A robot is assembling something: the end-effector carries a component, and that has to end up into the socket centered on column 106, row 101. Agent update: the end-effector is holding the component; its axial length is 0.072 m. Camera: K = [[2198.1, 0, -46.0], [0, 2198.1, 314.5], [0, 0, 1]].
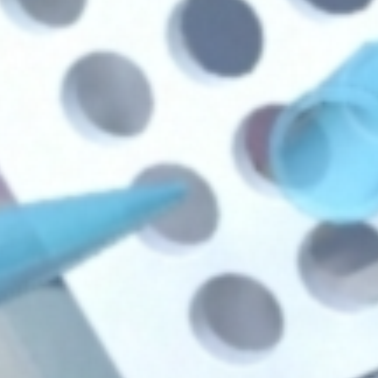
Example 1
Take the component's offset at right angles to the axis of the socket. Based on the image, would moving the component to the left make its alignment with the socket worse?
No
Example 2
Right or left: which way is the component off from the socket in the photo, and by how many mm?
Right, 7 mm
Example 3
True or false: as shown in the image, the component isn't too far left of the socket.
True
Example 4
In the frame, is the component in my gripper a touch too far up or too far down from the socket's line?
down
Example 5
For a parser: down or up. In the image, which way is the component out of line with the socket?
down
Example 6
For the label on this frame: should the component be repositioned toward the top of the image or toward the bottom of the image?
Top
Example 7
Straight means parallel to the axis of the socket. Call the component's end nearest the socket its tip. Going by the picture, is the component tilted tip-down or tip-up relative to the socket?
tip-down
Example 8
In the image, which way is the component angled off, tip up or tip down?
Tip down
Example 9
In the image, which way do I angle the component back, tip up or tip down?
Tip up
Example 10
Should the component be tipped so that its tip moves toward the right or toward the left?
Its tip should move toward the left.
